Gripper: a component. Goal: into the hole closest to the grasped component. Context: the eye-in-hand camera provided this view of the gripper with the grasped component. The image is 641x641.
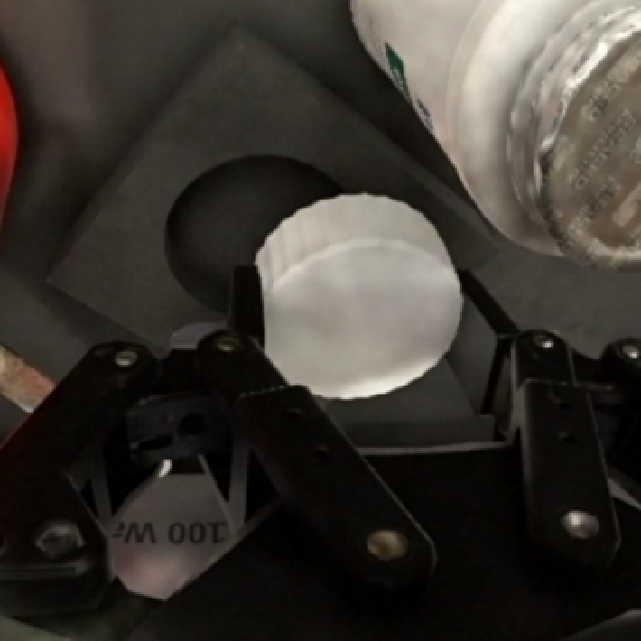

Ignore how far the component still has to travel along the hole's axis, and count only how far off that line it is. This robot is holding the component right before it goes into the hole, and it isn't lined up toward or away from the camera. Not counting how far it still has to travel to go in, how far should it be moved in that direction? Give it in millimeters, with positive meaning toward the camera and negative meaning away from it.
+8.2 mm
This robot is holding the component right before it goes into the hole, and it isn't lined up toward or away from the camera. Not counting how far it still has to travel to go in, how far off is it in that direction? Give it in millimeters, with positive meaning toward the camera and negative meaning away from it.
-8.2 mm
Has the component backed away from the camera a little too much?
Yes
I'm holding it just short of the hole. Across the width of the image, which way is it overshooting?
To the right.
